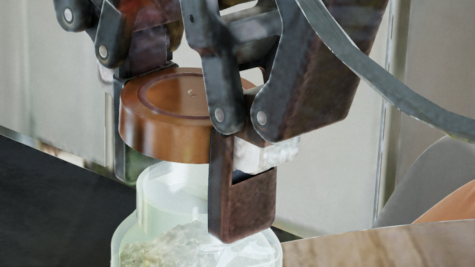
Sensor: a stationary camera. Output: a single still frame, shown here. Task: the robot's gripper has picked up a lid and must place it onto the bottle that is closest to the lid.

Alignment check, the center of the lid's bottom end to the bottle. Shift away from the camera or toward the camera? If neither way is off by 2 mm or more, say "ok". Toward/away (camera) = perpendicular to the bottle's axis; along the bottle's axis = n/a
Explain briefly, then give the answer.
Leading end at (191, 131), bottle at (197, 185)
Gap along the axis ≈ 20.6 mm
Pushed straight on, it lands at (190, 189)
Its miss has a component of 4.8 px toward the camera
Scale that way ≈ 1.62 px/mm
Offset = 4.8 / 1.62 = 3.0 mm
Answer: Away
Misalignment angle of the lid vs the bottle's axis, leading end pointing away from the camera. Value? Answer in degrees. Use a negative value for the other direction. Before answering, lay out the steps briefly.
Leading end at (191, 131)
10 mm back along its center line: (193, 101)
If it were straight, that would be at (191, 102)
The difference has a component of 0.9 px away from the camera
At about 1.53 px/mm, that's 0.9 / 1.53 = 0.6 mm
Its upper end leans asin(0.6 / 10) = 3° that way, so its leading end points toward the camera
Answer: -3
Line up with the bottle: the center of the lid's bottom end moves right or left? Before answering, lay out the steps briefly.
Leading end at (191, 131), bottle at (197, 185)
Gap along the axis ≈ 20.6 mm
Pushed straight on, it lands at (190, 189)
Its miss has a component of 7.2 px left
Scale that way ≈ 3.21 px/mm
Offset = 7.2 / 3.21 = 2.2 mm
Answer: Right
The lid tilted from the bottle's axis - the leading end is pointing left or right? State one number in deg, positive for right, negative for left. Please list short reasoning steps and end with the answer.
Leading end at (191, 131)
10 mm back along its center line: (193, 101)
If it were straight, that would be at (191, 102)
The difference has a component of 1.1 px right
At about 3.3 px/mm, that's 1.1 / 3.3 = 0.3 mm
Its upper end leans asin(0.3 / 10) = 2° that way, so its leading end points left
Answer: -2
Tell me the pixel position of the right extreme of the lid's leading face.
(265, 135)
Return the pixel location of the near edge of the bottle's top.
(197, 217)
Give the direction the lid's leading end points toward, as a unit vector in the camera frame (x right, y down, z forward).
[-0.06, 0.90, 0.42]
